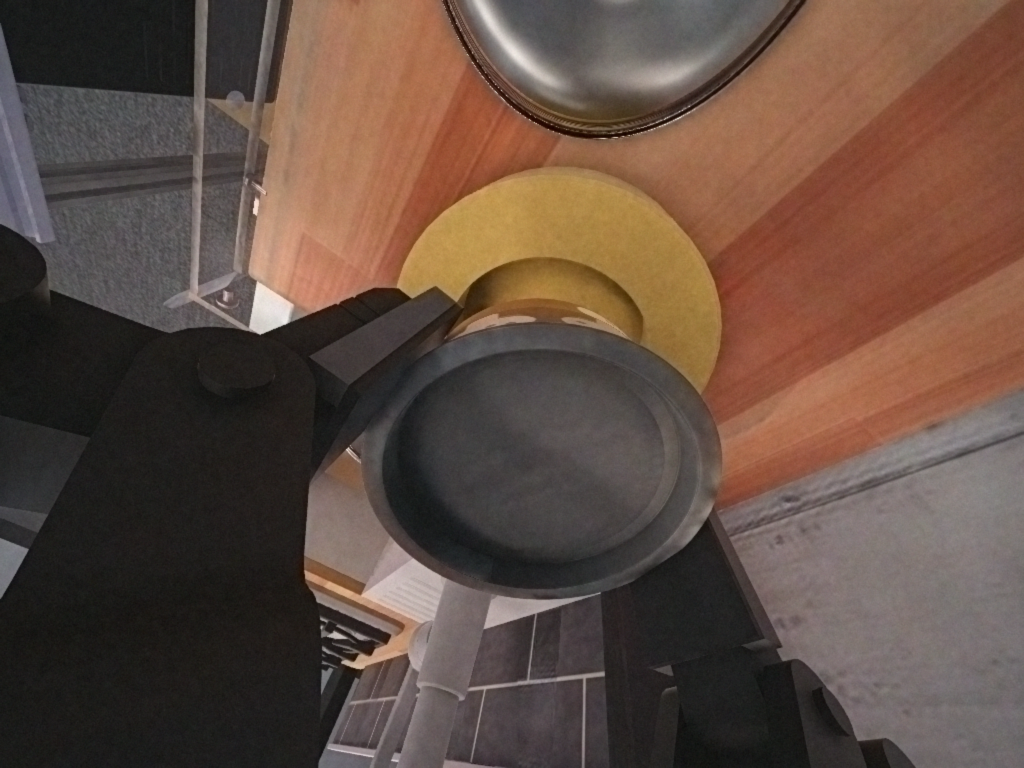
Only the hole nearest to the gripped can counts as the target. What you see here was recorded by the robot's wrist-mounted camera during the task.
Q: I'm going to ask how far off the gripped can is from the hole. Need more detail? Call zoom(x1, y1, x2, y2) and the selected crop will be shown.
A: zoom(330, 180, 750, 600)
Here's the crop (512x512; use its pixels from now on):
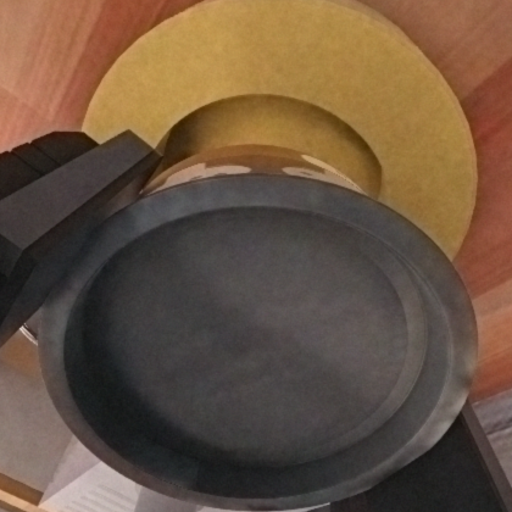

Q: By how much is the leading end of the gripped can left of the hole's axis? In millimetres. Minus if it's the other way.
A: -1

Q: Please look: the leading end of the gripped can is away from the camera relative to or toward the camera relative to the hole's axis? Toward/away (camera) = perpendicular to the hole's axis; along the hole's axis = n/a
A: away

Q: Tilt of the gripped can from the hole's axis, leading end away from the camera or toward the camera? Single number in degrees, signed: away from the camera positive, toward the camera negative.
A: 11

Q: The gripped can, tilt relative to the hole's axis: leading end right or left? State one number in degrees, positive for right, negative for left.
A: -7

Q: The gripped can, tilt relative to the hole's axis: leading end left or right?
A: left

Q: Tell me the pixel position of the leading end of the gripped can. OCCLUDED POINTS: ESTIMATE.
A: x=249, y=281

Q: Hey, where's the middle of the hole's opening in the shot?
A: x=259, y=218

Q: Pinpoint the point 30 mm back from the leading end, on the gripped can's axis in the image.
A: x=251, y=380

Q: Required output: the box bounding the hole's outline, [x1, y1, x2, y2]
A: [142, 94, 389, 306]

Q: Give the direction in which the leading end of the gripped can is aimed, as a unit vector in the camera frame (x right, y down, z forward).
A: [0.05, -0.45, 0.89]

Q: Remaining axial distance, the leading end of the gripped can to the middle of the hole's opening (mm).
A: 25 mm

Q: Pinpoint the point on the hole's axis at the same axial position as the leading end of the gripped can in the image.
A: x=246, y=278

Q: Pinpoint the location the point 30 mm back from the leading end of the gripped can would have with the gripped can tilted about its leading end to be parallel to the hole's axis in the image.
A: x=224, y=399

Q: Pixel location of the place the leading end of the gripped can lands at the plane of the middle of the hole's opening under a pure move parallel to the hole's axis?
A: x=261, y=221
